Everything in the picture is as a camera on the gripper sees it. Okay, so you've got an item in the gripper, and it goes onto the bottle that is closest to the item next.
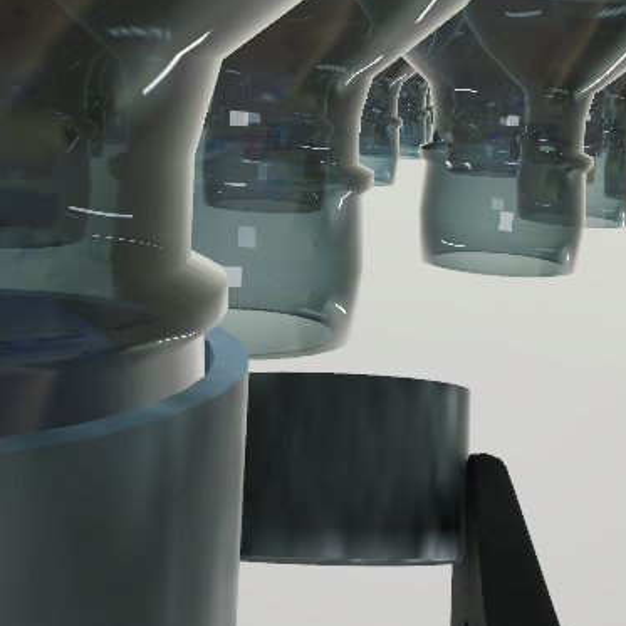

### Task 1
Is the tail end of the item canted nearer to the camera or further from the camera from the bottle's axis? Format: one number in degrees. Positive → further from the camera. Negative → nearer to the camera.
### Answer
-21

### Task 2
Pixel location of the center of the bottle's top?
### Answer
[235, 329]

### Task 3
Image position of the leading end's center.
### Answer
[336, 386]

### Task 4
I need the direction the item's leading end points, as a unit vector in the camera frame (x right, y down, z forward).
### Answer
[0.03, -0.97, 0.24]

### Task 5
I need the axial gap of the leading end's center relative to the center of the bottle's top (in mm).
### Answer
5.5 mm

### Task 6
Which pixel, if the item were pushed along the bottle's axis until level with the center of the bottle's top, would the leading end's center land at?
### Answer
[339, 335]
